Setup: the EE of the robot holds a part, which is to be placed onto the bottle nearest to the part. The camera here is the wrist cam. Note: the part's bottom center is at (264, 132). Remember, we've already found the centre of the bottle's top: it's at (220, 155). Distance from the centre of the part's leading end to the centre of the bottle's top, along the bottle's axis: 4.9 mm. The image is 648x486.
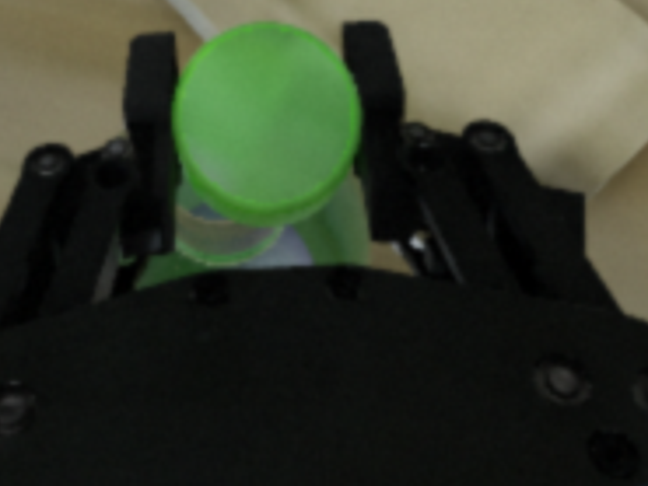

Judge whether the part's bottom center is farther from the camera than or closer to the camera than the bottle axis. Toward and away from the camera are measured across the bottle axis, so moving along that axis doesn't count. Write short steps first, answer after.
Bottom at (264, 132), bottle at (220, 155)
Gap along the axis ≈ 4.9 mm
Pushed straight on, it lands at (264, 141)
Its miss has a component of 10.9 px farther from the camera
Scale that way ≈ 5.78 px/mm
Offset = 10.9 / 5.78 = 1.9 mm
=> farther
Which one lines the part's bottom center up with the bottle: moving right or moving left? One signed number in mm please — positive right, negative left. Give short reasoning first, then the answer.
Bottom at (264, 132), bottle at (220, 155)
Gap along the axis ≈ 4.9 mm
Pushed straight on, it lands at (264, 141)
Its miss has a component of 45.0 px right
Scale that way ≈ 5.77 px/mm
Offset = 45.0 / 5.77 = 7.8 mm
=> -7.8
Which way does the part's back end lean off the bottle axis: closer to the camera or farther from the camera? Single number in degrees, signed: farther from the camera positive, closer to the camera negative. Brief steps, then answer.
Bottom at (264, 132)
10 mm back along its center line: (264, 120)
If it were straight, that would be at (264, 111)
The difference has a component of 8.9 px closer to the camera
At about 6.09 px/mm, that's 8.9 / 6.09 = 1.5 mm
Its back end leans asin(1.5 / 10) = 9° that way, so its bottom points farther from the camera
=> -9
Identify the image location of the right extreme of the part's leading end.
(353, 126)
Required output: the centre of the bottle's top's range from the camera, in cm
18.0 cm
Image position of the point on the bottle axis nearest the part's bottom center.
(219, 146)
